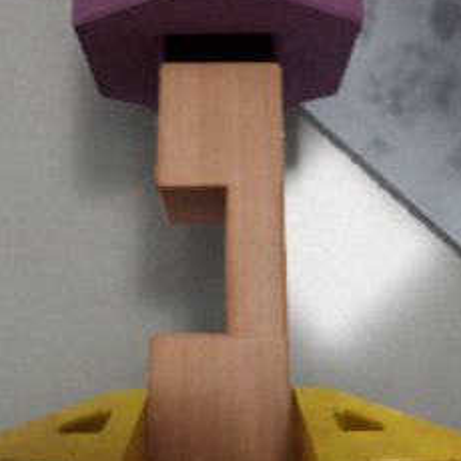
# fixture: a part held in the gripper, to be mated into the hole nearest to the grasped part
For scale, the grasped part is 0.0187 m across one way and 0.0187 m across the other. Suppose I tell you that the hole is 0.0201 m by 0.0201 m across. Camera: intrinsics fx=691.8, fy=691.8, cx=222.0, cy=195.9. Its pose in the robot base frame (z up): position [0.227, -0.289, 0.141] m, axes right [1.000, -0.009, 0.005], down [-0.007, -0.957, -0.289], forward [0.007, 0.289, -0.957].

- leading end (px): (221, 90)
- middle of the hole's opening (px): (218, 64)
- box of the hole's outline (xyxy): [152, 32, 283, 90]
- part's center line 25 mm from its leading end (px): (220, 234)
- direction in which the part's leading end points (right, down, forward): [0.00, -0.94, 0.35]
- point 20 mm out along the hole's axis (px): (219, 177)
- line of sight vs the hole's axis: 62 degrees
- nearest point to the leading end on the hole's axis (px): (218, 89)
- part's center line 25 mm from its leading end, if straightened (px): (222, 237)
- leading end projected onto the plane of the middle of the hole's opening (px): (221, 64)
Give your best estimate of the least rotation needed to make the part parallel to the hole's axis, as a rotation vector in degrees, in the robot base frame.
[3, 0, 1]
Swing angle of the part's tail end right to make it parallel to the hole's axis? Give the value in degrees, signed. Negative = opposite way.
+1
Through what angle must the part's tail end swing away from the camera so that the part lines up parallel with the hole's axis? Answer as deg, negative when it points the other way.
+3
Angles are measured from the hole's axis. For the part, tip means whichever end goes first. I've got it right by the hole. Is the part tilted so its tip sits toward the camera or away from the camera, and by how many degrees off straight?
Tip away from the camera, 3°
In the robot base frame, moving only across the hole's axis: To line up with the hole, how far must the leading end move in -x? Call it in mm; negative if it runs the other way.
+0.4
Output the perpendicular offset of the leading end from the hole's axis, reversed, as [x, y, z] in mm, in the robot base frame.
[-0.4, 0.0, 0.2]
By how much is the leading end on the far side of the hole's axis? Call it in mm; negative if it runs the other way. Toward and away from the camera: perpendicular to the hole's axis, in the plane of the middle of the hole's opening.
+0.2
